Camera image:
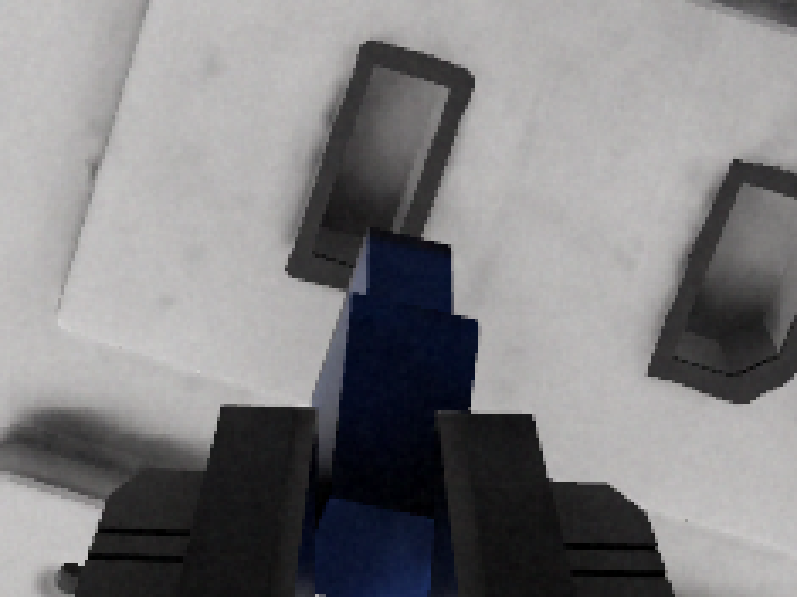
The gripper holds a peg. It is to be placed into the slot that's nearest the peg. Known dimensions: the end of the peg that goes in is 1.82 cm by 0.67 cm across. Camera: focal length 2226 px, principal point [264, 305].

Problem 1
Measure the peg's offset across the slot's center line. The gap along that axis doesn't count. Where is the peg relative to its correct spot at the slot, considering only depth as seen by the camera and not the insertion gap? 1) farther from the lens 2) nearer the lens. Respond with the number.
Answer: 1
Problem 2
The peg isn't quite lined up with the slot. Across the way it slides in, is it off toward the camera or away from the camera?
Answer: away
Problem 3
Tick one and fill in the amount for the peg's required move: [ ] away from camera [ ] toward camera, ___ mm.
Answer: Toward camera, 3.0 mm
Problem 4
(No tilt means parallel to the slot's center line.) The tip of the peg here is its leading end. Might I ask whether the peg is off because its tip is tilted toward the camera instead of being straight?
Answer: Yes
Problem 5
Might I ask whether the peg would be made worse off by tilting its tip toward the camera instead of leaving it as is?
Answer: Yes
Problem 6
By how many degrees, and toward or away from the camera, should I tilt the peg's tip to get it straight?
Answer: 19.2 degrees, away from the camera.
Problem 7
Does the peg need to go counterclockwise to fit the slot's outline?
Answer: No
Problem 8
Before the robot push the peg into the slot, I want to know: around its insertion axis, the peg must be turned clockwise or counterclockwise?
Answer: Clockwise
